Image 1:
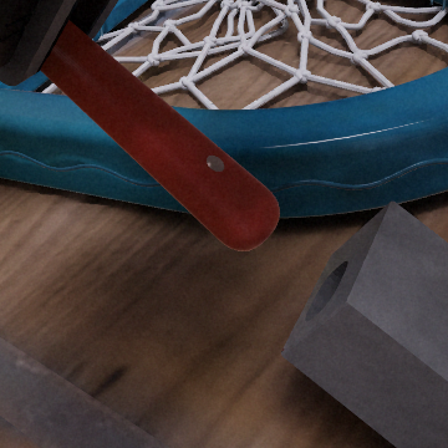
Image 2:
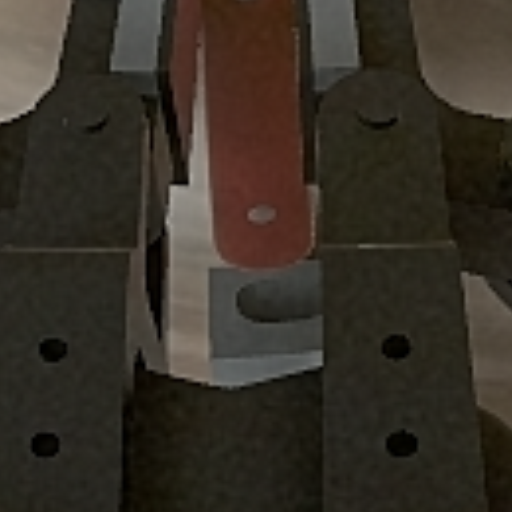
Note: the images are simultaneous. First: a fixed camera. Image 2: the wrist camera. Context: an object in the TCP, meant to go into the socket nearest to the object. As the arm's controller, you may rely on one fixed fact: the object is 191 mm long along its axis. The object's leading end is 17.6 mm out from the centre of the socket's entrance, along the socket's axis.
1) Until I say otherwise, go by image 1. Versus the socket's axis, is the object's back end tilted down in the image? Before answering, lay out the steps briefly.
Leading end at (268,236)
50 mm back along its center line: (95,78)
If it were straight, that would be at (86,93)
The difference has a component of 17.2 px up in the image
At about 4.66 px/mm, that's 17.2 / 4.66 = 3.7 mm
Its back end leans asin(3.7 / 50) = 4° that way, so its leading end points down in the image
Final answer: No
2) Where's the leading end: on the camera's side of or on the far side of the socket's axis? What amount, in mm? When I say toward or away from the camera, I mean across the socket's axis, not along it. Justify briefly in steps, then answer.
Image 1: leading end at (268,236), socket at (326,290)
Image 2: leading end at (265,258), socket at (284,299)
Let g be the gap along the axis, d the offset away from image 1's camera, and s the offset downward in image 1
s ≈ -1.5 mm
In image 1 it looks 16.3 mm out along the axis: 0.98 g + 0.2 d = 16.3
In image 2 it looks -2.7 mm across the axis (right is positive): 0.75 d - 0.66 s = -2.7
Solving: g = 17.6 mm, d = -4.9 mm
Final answer: 4.9 mm to the camera's side
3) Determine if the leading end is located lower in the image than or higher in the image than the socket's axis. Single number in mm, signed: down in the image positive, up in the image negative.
-1.5
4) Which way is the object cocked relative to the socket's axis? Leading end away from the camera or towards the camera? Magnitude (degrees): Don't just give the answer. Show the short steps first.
Leading end at (268,236)
50 mm back along its center line: (95,78)
If it were straight, that would be at (86,93)
The difference has a component of 2.4 px towards the camera
At about 1.32 px/mm, that's 2.4 / 1.32 = 1.8 mm
Its back end leans asin(1.8 / 50) = 2° that way, so its leading end points away from the camera
Final answer: 2° away
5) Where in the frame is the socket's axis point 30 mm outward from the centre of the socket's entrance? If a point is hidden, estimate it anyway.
(218,205)
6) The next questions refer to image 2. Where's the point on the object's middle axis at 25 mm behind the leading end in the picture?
(258,167)
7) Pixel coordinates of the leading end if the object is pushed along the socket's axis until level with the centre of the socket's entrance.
(272,317)
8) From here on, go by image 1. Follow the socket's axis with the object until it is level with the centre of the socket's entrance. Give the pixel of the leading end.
(334,288)
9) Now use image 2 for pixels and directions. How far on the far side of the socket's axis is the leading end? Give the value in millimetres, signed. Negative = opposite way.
-4.3
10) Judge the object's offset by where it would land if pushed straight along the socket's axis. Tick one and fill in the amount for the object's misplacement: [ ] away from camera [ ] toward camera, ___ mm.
Toward camera, 4.3 mm
